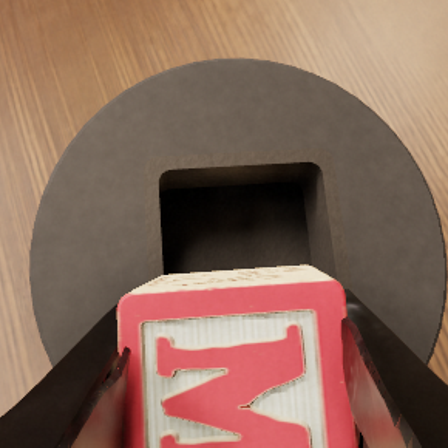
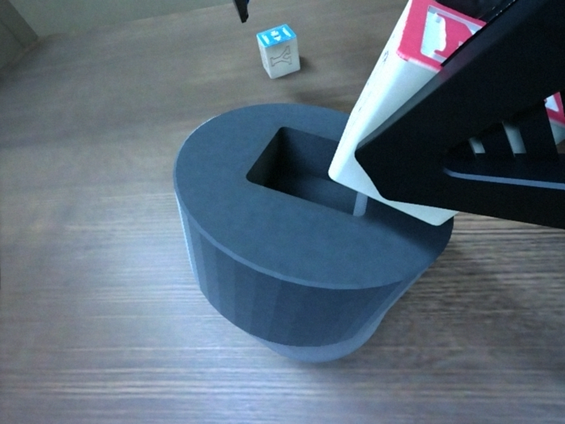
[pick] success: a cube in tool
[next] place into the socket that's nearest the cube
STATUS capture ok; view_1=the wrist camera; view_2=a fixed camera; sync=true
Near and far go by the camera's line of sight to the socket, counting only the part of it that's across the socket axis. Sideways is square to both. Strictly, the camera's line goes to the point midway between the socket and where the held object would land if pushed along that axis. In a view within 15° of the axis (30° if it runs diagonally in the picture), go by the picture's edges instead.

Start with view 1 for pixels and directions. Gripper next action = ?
Swing the cube's rear end 9° to the right and 9° toward the top of the picture, pivoting on its leading end. Move the cube 3 mm to the right and 20 mm toward the top of the picture. Then slide it straight in.

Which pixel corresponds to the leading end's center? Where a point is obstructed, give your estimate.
(241, 355)

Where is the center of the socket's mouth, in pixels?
(249, 248)

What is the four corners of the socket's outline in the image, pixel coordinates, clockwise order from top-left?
(157, 170), (320, 161), (344, 329), (167, 348)

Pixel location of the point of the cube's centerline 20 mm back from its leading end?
(239, 384)

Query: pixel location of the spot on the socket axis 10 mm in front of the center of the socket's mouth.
(257, 241)

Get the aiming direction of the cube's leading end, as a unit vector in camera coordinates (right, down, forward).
[0.00, 0.15, 0.99]

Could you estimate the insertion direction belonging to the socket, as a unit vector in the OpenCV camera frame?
[-0.15, 0.31, 0.94]

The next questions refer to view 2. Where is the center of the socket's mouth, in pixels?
(316, 164)

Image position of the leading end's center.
(391, 163)

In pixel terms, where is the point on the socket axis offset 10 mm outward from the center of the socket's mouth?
(323, 136)

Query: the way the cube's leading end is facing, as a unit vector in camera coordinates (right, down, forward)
[-0.21, 0.52, 0.83]

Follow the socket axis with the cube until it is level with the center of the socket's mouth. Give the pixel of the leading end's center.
(376, 192)

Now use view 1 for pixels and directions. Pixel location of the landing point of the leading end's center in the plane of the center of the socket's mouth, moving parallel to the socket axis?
(233, 353)

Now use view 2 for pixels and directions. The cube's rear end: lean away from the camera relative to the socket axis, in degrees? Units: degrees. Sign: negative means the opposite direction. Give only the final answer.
-9
